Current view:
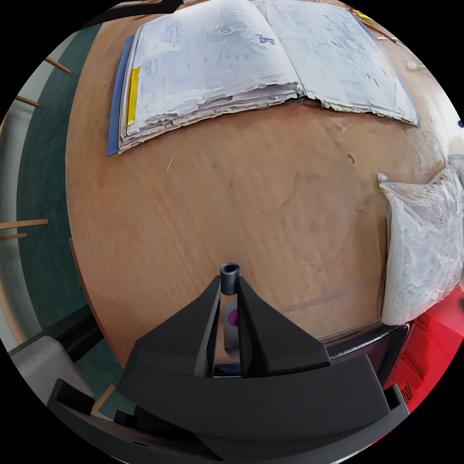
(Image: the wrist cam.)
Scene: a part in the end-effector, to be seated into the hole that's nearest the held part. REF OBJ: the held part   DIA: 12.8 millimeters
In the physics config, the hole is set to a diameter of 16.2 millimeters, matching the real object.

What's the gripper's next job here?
Tilt the part's rear end 18° left and 7° farther from the camera, pivoting on its leading end. Move the part 6.6 mm closer to the camera. Then guide it straight in.
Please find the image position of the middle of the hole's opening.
(240, 316)
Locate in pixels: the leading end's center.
(229, 289)
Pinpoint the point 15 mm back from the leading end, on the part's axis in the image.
(229, 272)
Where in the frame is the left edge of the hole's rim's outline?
(230, 320)
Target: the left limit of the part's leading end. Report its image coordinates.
(219, 291)
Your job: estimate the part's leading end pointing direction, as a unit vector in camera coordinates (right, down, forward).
[-0.04, 0.91, 0.41]
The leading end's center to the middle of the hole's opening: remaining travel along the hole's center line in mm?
22.9 mm
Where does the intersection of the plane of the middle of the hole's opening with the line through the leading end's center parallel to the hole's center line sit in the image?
(238, 310)
